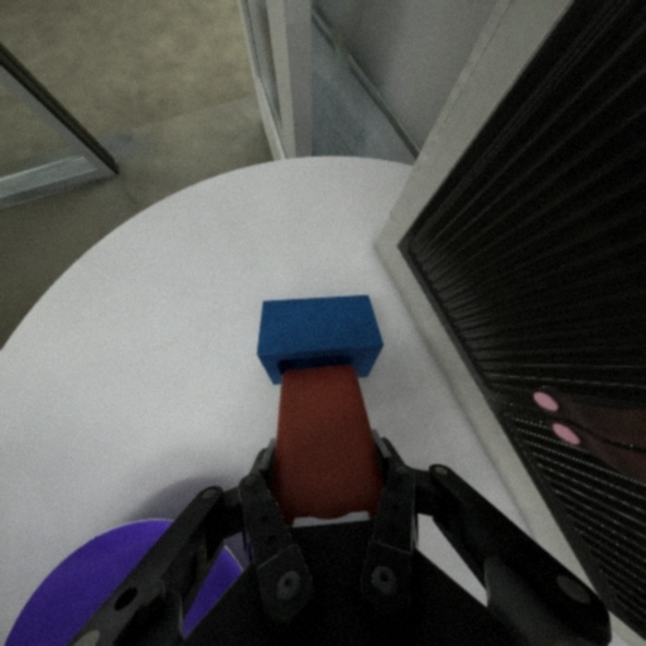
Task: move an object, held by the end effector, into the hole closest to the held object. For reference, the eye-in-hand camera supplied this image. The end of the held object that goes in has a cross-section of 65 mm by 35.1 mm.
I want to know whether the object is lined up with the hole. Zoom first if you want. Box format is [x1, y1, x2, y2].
[140, 310, 400, 570]
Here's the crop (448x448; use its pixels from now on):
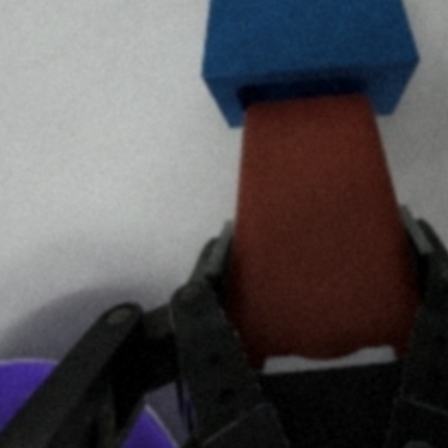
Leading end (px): [308, 112]
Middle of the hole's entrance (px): [303, 96]
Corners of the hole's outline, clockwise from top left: [232, 86], [370, 75], [362, 105], [244, 115]
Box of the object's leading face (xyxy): [249, 90, 364, 132]
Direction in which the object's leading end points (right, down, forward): [-0.08, -0.64, 0.76]
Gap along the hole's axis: 6.9 mm
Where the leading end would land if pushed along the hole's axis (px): [307, 100]
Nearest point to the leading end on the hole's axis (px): [304, 109]
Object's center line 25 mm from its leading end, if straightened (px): [312, 160]
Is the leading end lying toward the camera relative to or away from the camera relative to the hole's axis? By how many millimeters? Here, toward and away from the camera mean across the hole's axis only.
Unclear from this view: probably between 3.0 mm toward and 9.0 mm away. I'd look again from closer, or from another side.
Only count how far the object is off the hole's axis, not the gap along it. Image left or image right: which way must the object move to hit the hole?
Image left
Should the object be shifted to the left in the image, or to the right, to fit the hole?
It should be shifted to the left.
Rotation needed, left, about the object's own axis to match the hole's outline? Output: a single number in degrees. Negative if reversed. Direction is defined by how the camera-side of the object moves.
-1
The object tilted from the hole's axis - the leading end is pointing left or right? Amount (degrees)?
0 degrees
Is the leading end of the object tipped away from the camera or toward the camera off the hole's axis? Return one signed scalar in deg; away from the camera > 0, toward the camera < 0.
14
